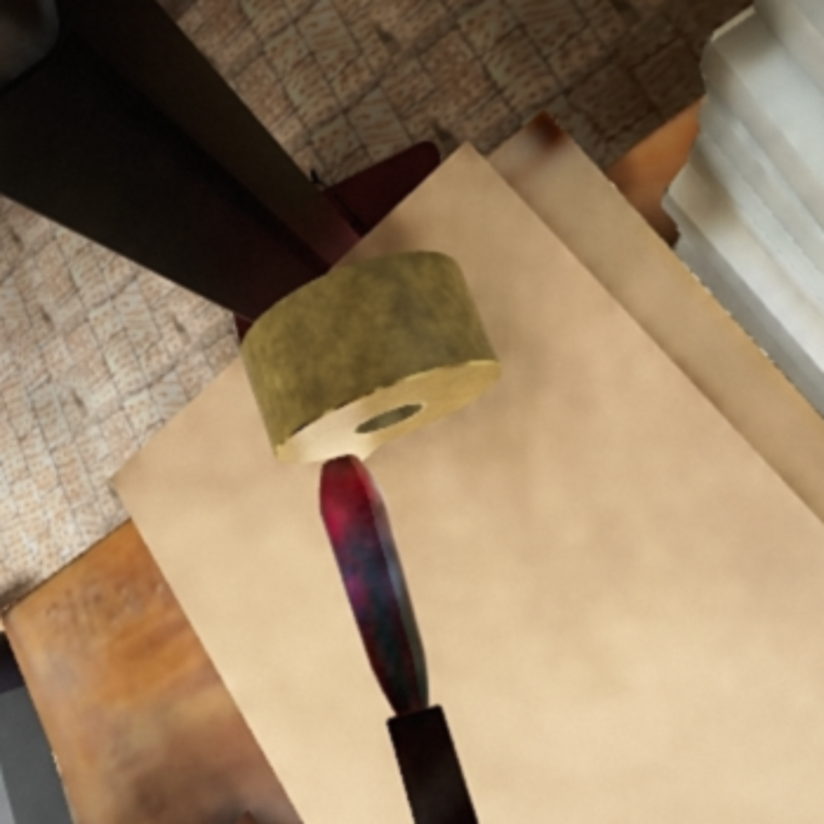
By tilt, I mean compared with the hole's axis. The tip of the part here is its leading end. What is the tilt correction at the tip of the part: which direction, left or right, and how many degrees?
Left, 3°
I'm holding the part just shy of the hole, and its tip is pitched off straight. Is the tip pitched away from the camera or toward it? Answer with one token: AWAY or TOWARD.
AWAY
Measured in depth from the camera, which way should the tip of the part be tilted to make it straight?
Toward the camera
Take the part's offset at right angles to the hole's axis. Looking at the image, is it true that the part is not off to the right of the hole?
Yes
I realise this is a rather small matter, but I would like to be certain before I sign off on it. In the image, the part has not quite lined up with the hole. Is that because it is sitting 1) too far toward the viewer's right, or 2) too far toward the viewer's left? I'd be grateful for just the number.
2
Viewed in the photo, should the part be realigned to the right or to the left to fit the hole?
Right
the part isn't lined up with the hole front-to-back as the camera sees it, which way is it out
forward, toward the camera
